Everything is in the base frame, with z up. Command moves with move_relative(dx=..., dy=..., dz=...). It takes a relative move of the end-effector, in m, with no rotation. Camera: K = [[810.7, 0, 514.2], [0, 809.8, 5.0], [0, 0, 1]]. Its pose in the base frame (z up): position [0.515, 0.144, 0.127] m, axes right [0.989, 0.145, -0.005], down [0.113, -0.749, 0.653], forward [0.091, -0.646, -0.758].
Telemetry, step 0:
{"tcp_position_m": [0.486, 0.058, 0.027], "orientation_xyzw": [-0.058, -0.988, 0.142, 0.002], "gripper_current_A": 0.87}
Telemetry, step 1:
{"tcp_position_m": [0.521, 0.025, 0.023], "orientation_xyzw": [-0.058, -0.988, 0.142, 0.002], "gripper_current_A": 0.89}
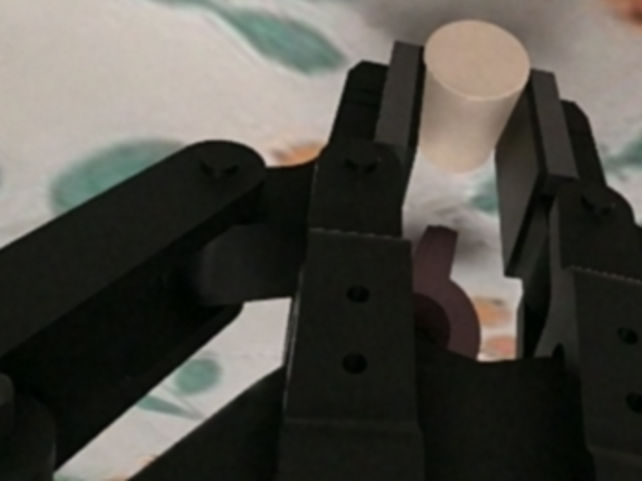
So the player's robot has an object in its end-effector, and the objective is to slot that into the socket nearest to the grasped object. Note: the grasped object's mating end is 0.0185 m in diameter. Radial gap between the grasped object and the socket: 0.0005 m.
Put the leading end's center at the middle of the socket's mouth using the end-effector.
move_relative(dx=-0.005, dy=-0.054, dz=0.014)
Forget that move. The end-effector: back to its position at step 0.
move_relative(dx=-0.035, dy=0.033, dz=0.004)
